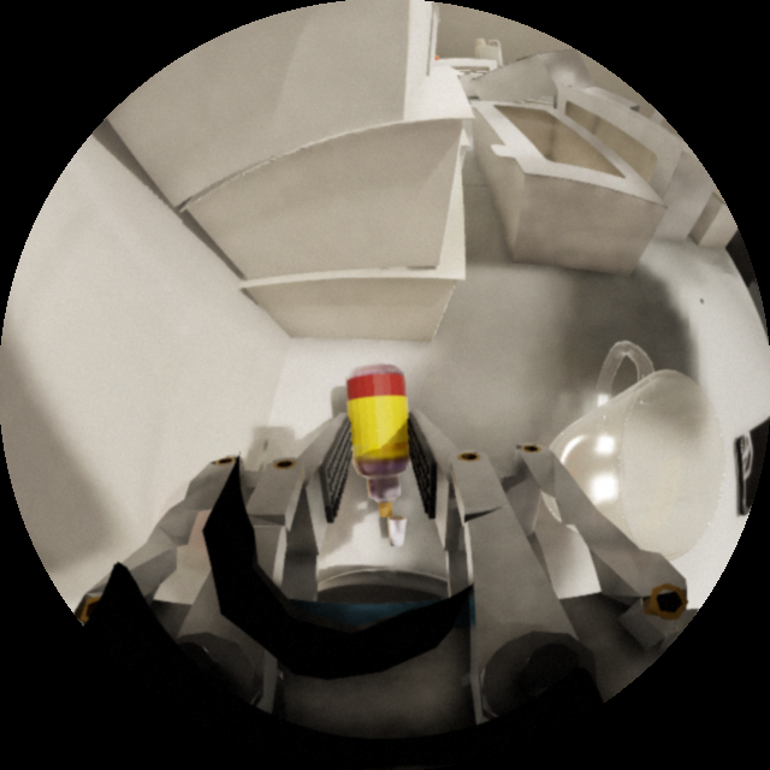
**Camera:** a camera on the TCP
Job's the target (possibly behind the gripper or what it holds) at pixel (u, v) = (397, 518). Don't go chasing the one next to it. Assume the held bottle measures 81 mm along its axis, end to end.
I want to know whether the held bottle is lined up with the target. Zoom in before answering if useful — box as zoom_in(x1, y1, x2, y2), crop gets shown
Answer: zoom_in(320, 430, 450, 560)
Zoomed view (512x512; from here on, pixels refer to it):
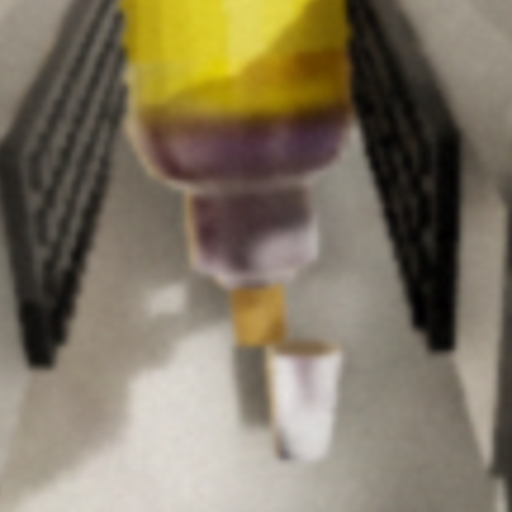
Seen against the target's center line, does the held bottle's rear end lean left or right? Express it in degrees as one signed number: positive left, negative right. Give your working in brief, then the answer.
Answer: Leading end at (260, 337)
30 mm back along its center line: (243, 129)
If it were straight, that would be at (263, 127)
The difference has a component of 19.4 px left
At about 7.31 px/mm, that's 19.4 / 7.31 = 2.7 mm
Its rear end leans asin(2.7 / 30) = 5° that way, so its leading end points right
=> 5
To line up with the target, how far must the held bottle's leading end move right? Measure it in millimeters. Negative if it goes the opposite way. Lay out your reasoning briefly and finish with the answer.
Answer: Leading end at (260, 337), target at (303, 348)
Gap along the axis ≈ 2.5 mm
Pushed straight in, it lands at (260, 354)
Its miss has a component of 42.5 px left
Scale that way ≈ 7.16 px/mm
Offset = 42.5 / 7.16 = 5.9 mm
=> 5.9
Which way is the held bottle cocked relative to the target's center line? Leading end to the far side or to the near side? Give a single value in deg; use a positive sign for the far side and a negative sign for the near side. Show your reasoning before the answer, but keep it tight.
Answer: If it were straight, the held bottle would be seen about 77° from end-on
It's seen about 72° from end-on
Its rear end leans 77 - 72 = 5° to the near side, so its leading end points to the far side
=> 5
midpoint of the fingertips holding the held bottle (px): (236, 6)
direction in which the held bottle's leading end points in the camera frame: [0.08, 0.98, -0.18]
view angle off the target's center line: 76°
